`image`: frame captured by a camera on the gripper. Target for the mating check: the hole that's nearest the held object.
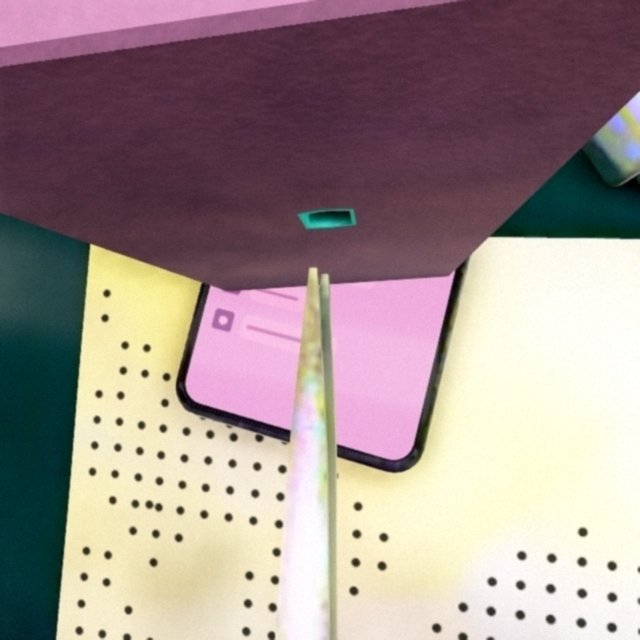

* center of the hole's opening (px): (328, 219)
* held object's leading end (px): (319, 270)
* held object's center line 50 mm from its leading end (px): (307, 586)
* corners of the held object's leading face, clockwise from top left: (308, 267), (316, 266), (330, 273), (322, 273)
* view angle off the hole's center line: 74 degrees
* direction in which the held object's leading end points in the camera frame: [0.04, -1.00, 0.07]
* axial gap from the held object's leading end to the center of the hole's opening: 0.006 m
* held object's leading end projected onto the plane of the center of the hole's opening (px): (317, 237)
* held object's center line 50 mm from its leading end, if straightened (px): (336, 584)
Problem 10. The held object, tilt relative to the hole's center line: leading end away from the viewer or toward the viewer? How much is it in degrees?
away, 1 degree
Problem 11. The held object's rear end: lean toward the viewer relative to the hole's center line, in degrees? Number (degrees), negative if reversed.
+1
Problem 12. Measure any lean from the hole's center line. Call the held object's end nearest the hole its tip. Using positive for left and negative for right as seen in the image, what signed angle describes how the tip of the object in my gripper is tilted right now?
-5°
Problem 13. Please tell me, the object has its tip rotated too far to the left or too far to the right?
Too far to the right.
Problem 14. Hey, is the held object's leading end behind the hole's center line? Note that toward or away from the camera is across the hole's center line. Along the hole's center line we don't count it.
yes
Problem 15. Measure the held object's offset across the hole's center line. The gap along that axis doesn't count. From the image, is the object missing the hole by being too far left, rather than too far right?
Yes
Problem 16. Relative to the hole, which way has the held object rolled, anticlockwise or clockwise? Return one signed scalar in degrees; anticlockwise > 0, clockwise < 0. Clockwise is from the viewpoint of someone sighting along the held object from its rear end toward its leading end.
+13
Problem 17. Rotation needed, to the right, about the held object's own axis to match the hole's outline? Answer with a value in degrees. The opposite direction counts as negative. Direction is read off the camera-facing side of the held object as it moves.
+13
